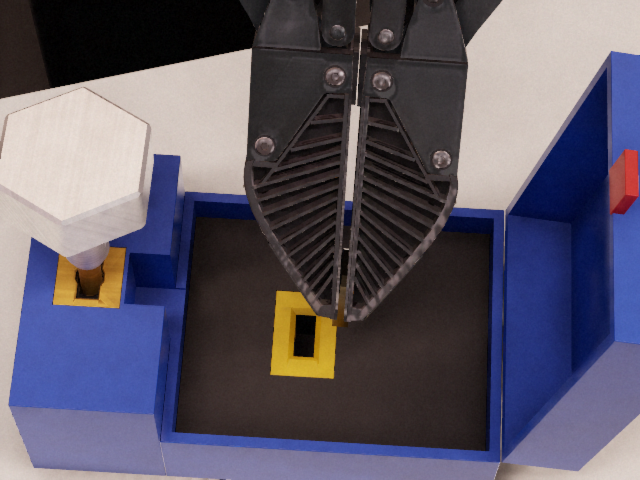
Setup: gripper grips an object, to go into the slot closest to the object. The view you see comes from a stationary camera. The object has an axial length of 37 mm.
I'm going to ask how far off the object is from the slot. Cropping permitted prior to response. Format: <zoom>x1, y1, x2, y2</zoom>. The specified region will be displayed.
<zoom>240, 220, 420, 400</zoom>
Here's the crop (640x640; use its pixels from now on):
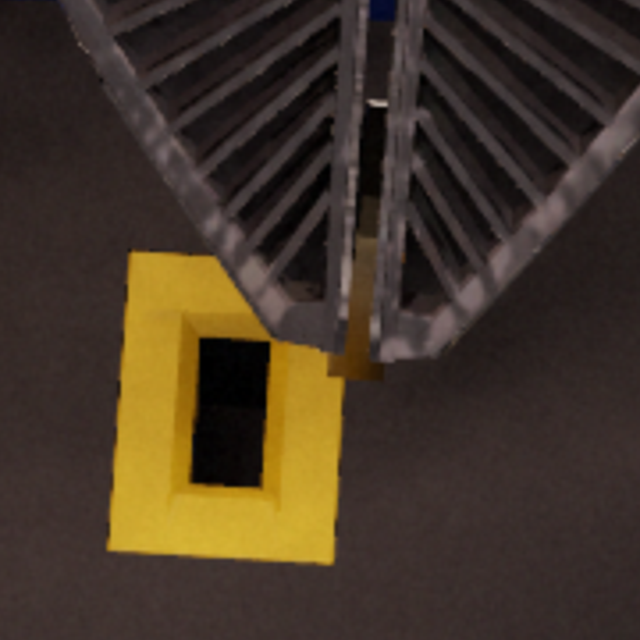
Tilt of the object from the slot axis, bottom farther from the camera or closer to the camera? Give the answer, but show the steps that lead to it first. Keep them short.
If it were straight, the object would be seen about 23° from end-on
It's seen about 18° from end-on
Its top leans 23 - 18 = 5° closer to the camera, so its bottom points farther from the camera
=> Farther
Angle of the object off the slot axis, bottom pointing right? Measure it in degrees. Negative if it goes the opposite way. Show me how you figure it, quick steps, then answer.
Bottom at (361, 309)
30 mm back along its center line: (373, 184)
If it were straight, that would be at (372, 148)
The difference has a component of 2.2 px right
At about 13.71 px/mm, that's 2.2 / 13.71 = 0.2 mm
Its top leans asin(0.2 / 30) = 0° that way
=> 0
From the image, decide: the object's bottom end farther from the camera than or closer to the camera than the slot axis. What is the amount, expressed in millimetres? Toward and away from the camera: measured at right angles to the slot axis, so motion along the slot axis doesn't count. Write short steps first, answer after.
Bottom at (361, 309), slot at (230, 405)
Gap along the axis ≈ 18.2 mm
Pushed straight in, it lands at (355, 398)
Its miss has a component of 12.3 px farther from the camera
Scale that way ≈ 11.62 px/mm
Offset = 12.3 / 11.62 = 1.1 mm
=> 1.1 mm farther
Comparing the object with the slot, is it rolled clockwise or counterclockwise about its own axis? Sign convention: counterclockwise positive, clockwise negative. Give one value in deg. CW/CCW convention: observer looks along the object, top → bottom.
-1
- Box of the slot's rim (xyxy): [175, 317, 284, 493]
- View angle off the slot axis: 22°
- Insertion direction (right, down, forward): [-0.02, 0.43, 0.90]
